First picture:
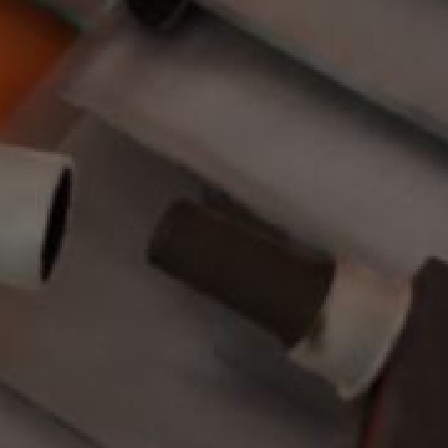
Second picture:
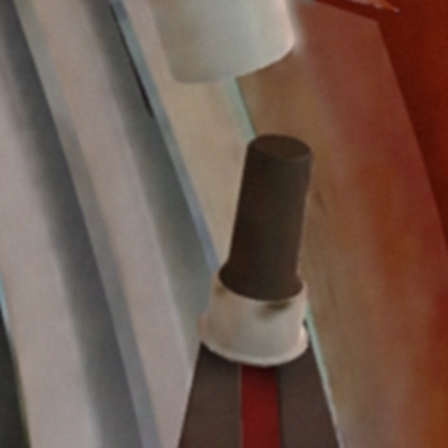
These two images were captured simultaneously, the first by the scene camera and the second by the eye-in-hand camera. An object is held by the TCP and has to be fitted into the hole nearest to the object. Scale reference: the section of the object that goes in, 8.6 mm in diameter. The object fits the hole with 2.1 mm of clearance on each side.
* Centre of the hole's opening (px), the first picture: x=57, y=225
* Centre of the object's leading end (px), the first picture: x=161, y=228
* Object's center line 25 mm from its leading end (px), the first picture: x=360, y=330
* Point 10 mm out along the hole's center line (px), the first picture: x=145, y=243
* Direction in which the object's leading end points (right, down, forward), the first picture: [-0.87, -0.45, -0.20]
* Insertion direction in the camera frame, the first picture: [-0.97, -0.20, 0.12]
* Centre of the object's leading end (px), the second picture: x=281, y=145
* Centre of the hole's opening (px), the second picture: x=233, y=59
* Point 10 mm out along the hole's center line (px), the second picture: x=257, y=139
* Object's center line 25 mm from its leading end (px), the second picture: x=254, y=319
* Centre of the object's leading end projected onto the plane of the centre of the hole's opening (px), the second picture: x=254, y=53
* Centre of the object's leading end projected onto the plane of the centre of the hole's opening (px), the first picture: x=57, y=207
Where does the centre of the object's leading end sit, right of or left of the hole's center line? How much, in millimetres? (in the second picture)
Right, 2.5 mm
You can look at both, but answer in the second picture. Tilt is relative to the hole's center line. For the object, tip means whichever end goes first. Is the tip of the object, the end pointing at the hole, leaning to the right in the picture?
Yes
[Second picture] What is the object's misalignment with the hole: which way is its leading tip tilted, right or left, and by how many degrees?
Right, 23 degrees
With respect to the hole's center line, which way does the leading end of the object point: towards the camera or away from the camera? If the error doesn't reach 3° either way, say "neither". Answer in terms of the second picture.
Towards
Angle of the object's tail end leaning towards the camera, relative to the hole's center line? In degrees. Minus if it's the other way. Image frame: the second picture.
-5
